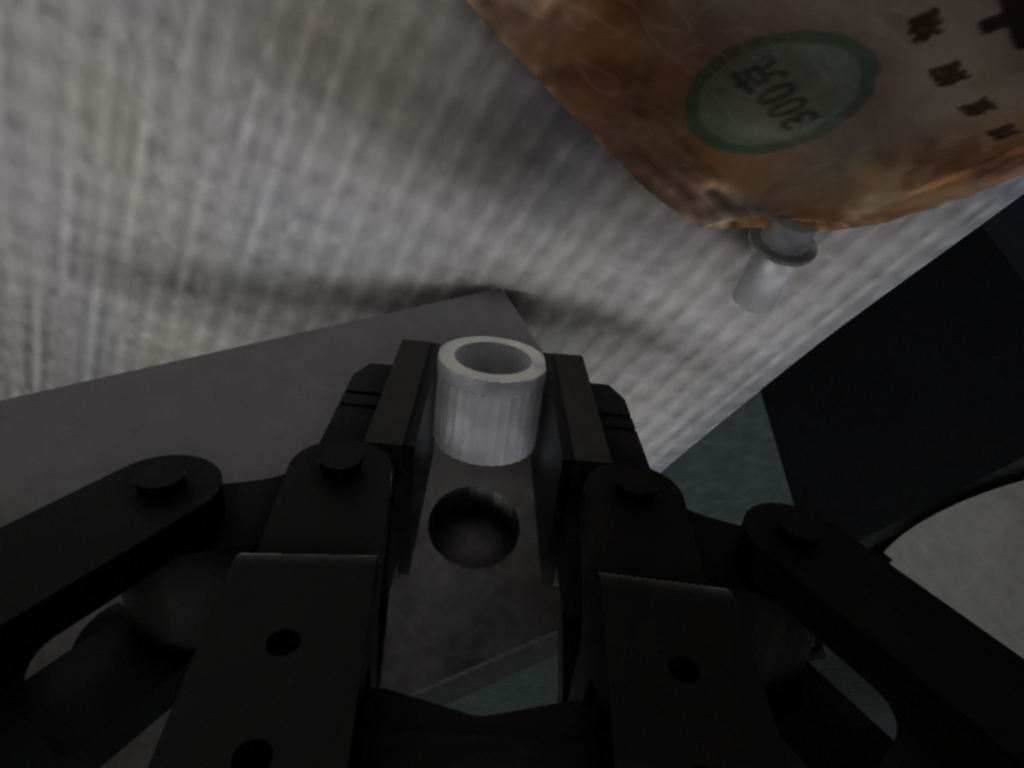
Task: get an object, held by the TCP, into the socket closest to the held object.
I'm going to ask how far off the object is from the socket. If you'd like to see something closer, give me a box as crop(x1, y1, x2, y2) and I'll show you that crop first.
crop(320, 300, 680, 660)
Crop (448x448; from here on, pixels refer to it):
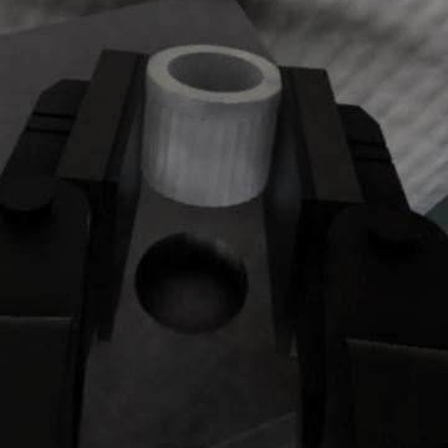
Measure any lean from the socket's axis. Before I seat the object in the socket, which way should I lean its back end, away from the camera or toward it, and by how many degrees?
Toward the camera, by 22 degrees.
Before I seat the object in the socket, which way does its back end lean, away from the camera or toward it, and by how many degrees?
Away from the camera, by 22 degrees.
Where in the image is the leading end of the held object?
[204, 173]
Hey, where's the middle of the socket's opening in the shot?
[191, 280]
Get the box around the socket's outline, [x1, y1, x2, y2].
[134, 232, 248, 333]
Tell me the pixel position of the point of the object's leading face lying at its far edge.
[207, 143]
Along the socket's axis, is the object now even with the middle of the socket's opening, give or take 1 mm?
no
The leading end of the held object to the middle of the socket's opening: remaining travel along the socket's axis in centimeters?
3.12 cm
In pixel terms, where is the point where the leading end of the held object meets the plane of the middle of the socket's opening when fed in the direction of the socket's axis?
[192, 280]
